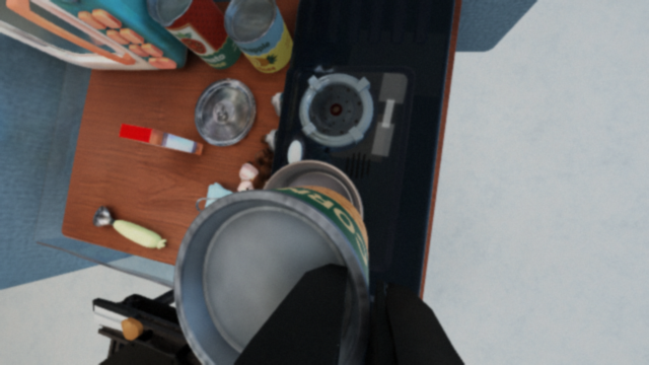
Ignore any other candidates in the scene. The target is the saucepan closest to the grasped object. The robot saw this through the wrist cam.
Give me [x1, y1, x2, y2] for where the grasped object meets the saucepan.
[230, 90, 480, 340]
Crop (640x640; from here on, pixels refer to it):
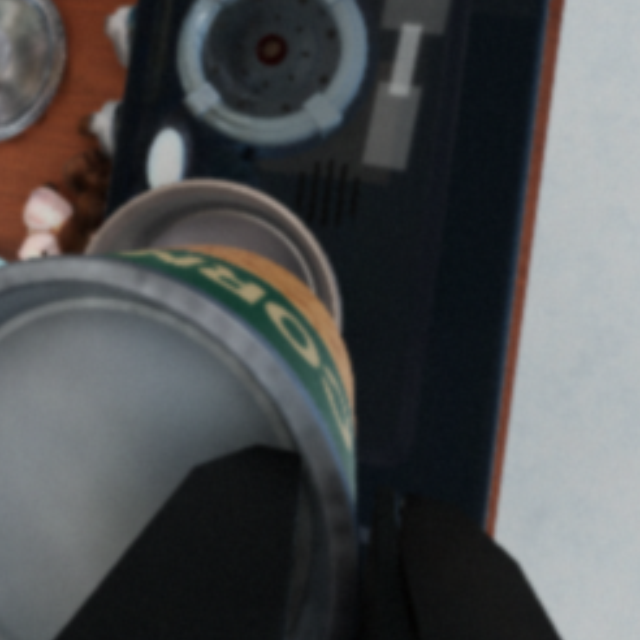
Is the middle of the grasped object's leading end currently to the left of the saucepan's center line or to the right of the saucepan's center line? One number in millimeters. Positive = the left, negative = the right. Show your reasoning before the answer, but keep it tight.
Leading end at (207, 386), saucepan at (198, 319)
Gap along the axis ≈ 53.6 mm
Pushed straight in, it lands at (246, 346)
Its miss has a component of 47.4 px to the right
Scale that way ≈ 2.85 px/mm
Offset = 47.4 / 2.85 = 16.6 mm
=> -16.6
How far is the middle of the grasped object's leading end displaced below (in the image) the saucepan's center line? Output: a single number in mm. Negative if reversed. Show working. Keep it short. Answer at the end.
Leading end at (207, 386), saucepan at (198, 319)
Gap along the axis ≈ 53.6 mm
Pushed straight in, it lands at (246, 346)
Its miss has a component of 25.2 px toward the bottom of the picture
Scale that way ≈ 2.94 px/mm
Offset = 25.2 / 2.94 = 8.6 mm
=> 8.6
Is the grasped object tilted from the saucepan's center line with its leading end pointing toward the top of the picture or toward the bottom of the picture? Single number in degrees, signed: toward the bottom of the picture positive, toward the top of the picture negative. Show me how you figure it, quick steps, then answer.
Leading end at (207, 386)
50 mm back along its center line: (96, 511)
If it were straight, that would be at (112, 484)
The difference has a component of 29.3 px toward the bottom of the picture
At about 7.89 px/mm, that's 29.3 / 7.89 = 3.7 mm
Its back end leans asin(3.7 / 50) = 4° that way, so its leading end points toward the top of the picture
=> -4
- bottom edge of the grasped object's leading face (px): (209, 527)
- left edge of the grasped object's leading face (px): (78, 378)
